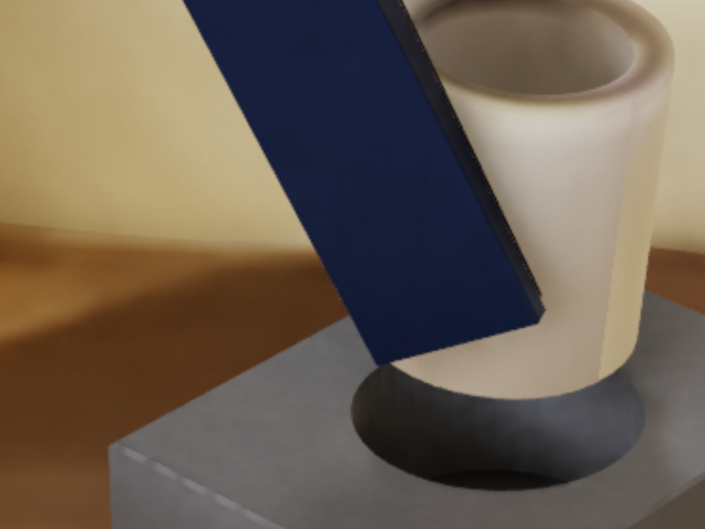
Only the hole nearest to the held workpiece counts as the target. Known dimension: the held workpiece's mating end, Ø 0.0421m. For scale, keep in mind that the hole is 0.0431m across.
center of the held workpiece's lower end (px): [495, 322]
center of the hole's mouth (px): [498, 411]
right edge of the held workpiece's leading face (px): [637, 335]
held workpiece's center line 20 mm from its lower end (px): [508, 207]
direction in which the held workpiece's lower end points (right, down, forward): [-0.08, 0.84, 0.53]
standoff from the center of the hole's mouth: 8.7 mm
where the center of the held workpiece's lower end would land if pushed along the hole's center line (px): [494, 373]
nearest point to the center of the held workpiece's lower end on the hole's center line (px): [499, 360]
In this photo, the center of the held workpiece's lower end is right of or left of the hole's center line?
left
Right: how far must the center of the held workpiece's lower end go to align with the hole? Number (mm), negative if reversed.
+0.6
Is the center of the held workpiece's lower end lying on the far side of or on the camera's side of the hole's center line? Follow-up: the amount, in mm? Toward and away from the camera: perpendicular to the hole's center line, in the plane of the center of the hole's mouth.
10.8 mm to the far side
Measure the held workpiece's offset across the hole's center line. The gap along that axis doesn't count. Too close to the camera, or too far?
Too far.
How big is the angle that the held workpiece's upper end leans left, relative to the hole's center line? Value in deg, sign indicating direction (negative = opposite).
-4
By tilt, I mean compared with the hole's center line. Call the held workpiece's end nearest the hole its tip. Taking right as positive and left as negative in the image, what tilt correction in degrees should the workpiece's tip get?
4°
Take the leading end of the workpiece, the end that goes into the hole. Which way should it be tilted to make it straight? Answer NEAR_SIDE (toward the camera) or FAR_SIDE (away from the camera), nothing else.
NEAR_SIDE
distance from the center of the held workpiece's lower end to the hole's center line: 10.8 mm
